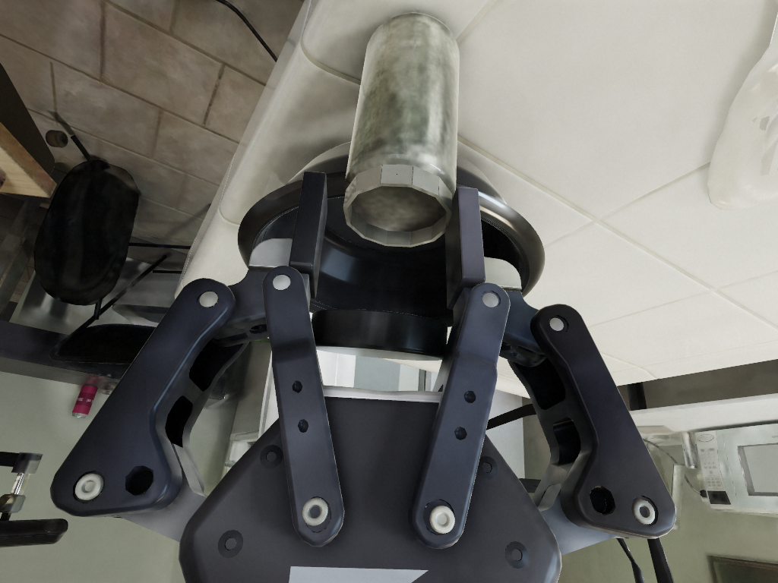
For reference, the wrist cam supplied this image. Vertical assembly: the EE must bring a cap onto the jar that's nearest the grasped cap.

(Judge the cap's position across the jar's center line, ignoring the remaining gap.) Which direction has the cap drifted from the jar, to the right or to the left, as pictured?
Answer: It has drifted to the left.
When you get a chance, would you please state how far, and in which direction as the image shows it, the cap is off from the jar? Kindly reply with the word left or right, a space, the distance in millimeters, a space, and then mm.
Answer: left 3 mm
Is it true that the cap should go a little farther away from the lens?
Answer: No
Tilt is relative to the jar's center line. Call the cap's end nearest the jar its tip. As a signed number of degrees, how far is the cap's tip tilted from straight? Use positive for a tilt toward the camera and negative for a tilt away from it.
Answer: +14°
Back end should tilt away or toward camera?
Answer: toward
